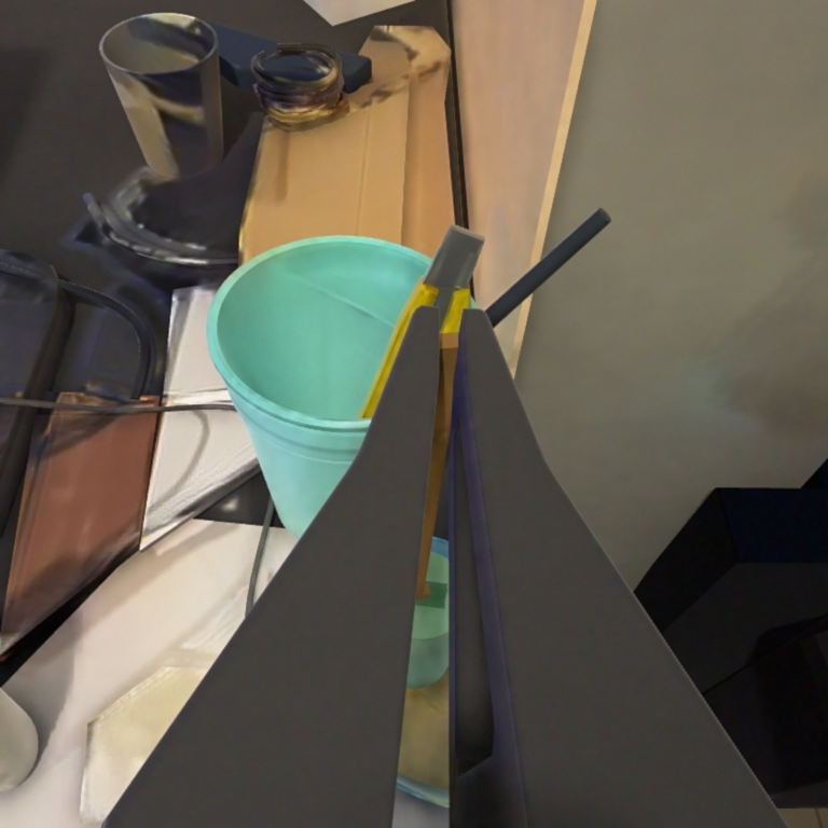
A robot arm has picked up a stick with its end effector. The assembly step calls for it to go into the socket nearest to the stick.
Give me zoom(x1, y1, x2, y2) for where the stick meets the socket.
zoom(360, 540, 490, 670)
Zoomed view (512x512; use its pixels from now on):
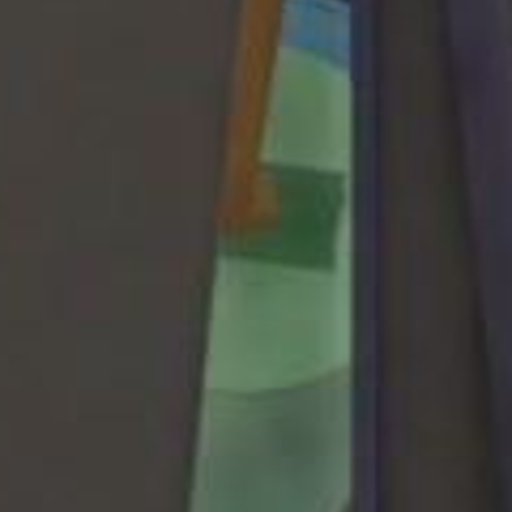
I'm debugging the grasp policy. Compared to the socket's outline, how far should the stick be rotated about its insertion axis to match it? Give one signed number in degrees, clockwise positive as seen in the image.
15°
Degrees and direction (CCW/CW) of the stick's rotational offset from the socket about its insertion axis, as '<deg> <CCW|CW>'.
15 CCW
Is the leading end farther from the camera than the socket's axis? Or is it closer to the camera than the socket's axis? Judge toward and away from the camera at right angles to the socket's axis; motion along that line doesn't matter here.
closer
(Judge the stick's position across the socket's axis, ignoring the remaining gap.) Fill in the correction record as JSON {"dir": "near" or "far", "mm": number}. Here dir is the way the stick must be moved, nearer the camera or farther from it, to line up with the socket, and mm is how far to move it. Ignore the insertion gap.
{"dir": "far", "mm": 5.3}
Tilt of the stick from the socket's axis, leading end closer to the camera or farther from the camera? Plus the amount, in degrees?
farther, 1°
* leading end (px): x=204, y=219
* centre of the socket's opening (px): x=244, y=209
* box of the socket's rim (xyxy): [139, 147, 347, 272]
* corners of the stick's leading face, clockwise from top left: x=132, y=207, x=270, y=190, x=276, y=231, x=137, y=248
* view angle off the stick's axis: 19°
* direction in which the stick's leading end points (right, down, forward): [-0.04, 0.55, 0.83]
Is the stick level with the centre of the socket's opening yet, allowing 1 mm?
no
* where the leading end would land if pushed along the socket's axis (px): x=197, y=273
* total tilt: 1°
